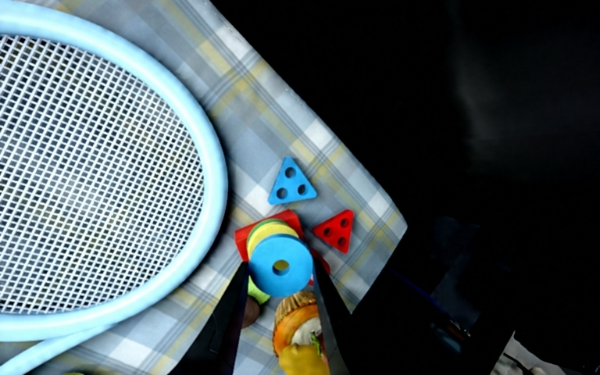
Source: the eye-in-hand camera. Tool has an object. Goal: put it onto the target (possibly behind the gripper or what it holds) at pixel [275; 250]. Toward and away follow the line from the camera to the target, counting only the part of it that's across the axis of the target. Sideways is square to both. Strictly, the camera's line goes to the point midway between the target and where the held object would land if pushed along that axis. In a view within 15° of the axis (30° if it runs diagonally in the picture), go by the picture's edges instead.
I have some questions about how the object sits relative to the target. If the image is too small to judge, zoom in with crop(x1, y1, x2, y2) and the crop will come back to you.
crop(220, 180, 350, 310)
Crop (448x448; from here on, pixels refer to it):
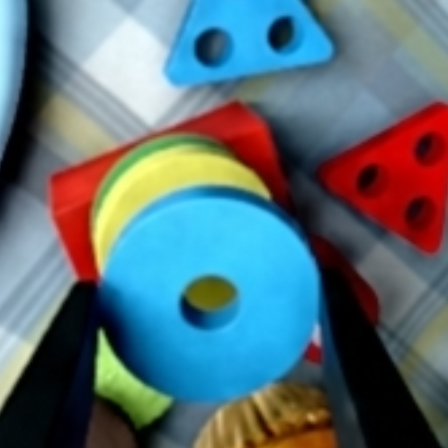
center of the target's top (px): (191, 242)
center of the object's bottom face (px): (211, 283)
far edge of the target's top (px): (225, 315)
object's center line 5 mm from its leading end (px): (210, 296)
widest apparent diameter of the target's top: 190 px
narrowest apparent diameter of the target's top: 164 px
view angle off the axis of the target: 28 degrees
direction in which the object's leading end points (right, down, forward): [-0.07, -0.16, 0.98]
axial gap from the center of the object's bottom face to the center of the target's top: 23.6 mm
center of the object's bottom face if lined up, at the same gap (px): (214, 290)
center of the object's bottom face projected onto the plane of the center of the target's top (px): (188, 235)
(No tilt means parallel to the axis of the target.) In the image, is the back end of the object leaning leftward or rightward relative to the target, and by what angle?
Leftward, 13°
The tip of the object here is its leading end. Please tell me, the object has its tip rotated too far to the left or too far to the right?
Too far to the right.
